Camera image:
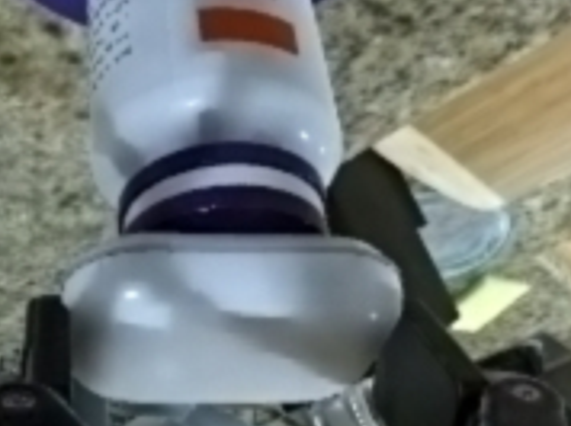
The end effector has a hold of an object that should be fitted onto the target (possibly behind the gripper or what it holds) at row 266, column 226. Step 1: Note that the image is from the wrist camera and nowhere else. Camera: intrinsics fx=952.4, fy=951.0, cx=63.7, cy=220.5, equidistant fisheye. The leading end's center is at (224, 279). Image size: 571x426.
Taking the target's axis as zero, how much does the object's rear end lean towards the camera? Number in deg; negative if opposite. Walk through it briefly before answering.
Leading end at (224, 279)
10 mm back along its center line: (228, 328)
If it were straight, that would be at (229, 328)
The difference has a component of 0.3 px towards the camera
At about 2.46 px/mm, that's 0.3 / 2.46 = 0.1 mm
Its rear end leans asin(0.1 / 10) = 1° that way, so its leading end points away from the camera
Answer: 1
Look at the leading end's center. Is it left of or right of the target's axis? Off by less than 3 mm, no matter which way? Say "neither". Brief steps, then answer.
Leading end at (224, 279), target at (226, 266)
Gap along the axis ≈ 1.3 mm
Pushed straight on, it lands at (224, 273)
Its miss has a component of 2.8 px left
Scale that way ≈ 5.46 px/mm
Offset = 2.8 / 5.46 = 0.5 mm
Answer: neither
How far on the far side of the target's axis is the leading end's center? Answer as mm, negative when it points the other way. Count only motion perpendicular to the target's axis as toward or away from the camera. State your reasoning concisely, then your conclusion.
Leading end at (224, 279), target at (226, 266)
Gap along the axis ≈ 1.3 mm
Pushed straight on, it lands at (224, 273)
Its miss has a component of 6.6 px away from the camera
Scale that way ≈ 2.69 px/mm
Offset = 6.6 / 2.69 = 2.5 mm
Answer: 2.5
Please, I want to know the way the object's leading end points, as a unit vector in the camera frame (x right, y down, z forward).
[0.02, -0.83, 0.55]
